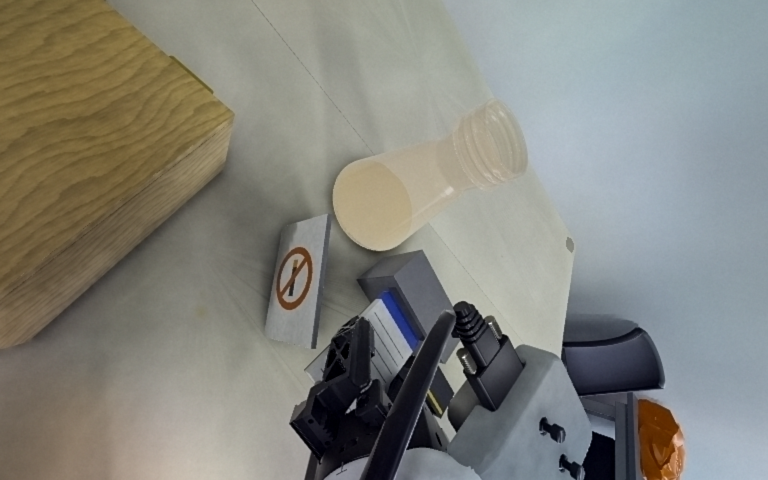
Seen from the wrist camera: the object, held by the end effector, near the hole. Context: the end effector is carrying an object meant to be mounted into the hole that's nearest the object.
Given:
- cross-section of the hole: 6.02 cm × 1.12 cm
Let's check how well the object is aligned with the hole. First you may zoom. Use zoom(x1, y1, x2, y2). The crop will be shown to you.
zoom(380, 280, 480, 380)
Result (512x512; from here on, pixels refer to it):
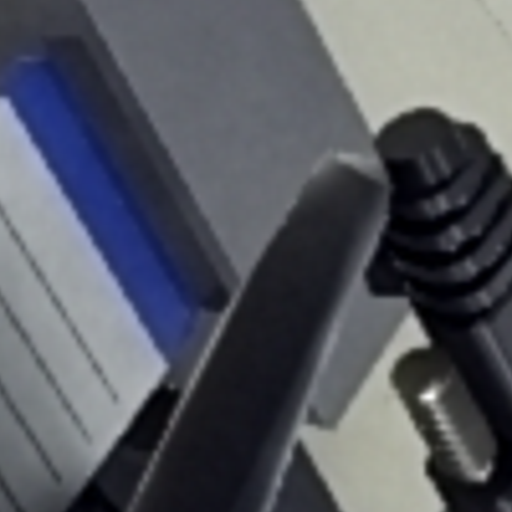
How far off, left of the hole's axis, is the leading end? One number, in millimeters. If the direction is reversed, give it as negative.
3
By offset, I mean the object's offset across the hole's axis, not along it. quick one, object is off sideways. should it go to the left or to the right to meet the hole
to the right
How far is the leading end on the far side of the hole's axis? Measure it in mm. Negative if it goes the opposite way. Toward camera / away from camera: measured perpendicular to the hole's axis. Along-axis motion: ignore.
2
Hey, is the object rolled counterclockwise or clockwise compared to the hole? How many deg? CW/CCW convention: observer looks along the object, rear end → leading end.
clockwise, 1.5°
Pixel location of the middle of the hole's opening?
(142, 178)
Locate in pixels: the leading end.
(115, 182)
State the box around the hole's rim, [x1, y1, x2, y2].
[40, 36, 242, 317]
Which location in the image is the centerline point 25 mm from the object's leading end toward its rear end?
(28, 285)
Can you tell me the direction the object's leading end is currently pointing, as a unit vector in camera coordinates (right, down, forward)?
[0.62, -0.49, 0.61]
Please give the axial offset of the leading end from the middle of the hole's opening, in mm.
3 mm
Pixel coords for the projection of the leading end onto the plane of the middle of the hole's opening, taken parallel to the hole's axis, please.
(125, 171)
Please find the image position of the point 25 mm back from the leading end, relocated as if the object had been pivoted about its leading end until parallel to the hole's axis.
(24, 282)
